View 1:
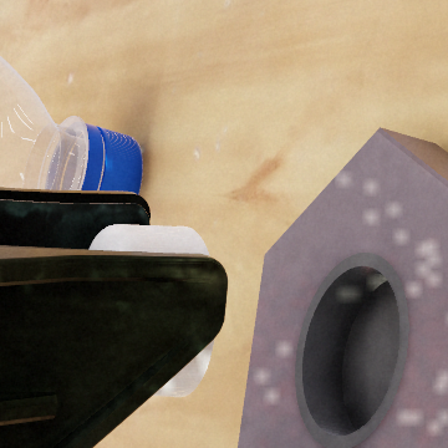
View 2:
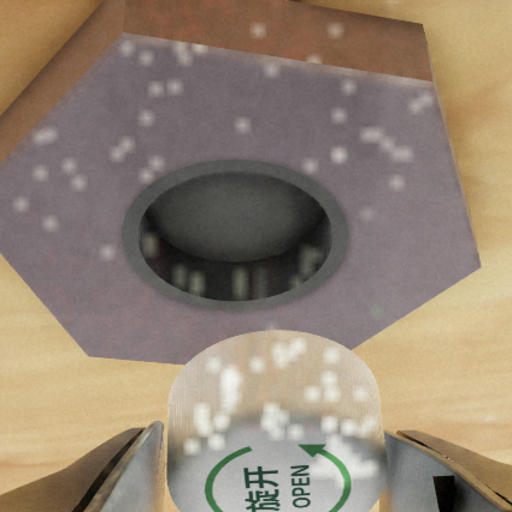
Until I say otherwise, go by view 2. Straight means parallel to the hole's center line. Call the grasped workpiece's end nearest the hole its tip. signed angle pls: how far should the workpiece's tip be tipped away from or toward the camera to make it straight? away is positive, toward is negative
-9.9°
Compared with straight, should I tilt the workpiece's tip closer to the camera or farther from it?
Closer to the camera.
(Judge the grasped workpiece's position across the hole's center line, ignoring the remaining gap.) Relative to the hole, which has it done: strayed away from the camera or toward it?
toward
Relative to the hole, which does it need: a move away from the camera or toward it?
away
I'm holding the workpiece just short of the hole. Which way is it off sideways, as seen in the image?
Right.
